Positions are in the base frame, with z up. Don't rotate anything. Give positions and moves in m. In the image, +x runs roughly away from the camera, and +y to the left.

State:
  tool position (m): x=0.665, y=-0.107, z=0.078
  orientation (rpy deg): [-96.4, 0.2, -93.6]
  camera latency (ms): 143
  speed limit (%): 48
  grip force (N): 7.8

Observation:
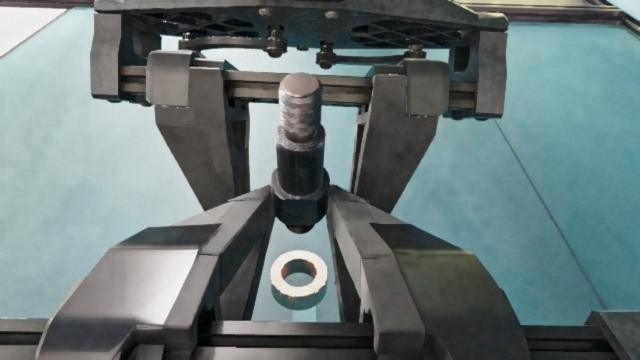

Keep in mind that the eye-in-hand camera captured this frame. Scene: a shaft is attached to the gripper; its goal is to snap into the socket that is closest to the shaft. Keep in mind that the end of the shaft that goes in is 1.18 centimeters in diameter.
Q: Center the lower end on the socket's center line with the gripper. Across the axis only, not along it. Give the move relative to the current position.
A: x=0.002, y=0.000, z=0.000
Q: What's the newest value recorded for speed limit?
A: 48%
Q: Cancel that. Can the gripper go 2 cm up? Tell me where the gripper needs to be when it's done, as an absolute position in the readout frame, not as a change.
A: x=0.665, y=-0.107, z=0.098
